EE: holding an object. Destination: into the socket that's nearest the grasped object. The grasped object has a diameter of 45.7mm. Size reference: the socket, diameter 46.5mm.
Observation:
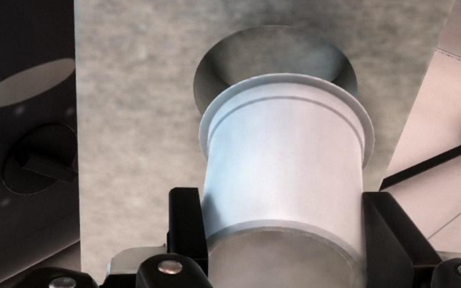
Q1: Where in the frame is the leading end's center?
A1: [284, 138]
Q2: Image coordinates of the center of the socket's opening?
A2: [273, 93]
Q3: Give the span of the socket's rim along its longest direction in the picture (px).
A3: 164 px
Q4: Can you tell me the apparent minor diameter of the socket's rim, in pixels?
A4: 126 px
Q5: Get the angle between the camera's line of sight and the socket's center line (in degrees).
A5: 39°
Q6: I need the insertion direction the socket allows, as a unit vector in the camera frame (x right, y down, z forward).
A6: [0.15, -0.68, 0.72]
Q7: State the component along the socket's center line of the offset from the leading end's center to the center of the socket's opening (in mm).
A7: 19.4 mm
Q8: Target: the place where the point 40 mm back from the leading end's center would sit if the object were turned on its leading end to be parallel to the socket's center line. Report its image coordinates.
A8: [279, 258]
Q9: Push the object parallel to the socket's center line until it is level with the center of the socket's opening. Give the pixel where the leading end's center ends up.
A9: [286, 92]
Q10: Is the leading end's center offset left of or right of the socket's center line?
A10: Right
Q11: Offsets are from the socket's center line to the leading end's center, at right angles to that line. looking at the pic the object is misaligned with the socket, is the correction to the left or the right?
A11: to the left
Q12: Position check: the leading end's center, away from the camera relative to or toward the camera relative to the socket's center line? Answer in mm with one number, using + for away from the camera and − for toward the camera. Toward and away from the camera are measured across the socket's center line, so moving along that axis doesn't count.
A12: -0.4
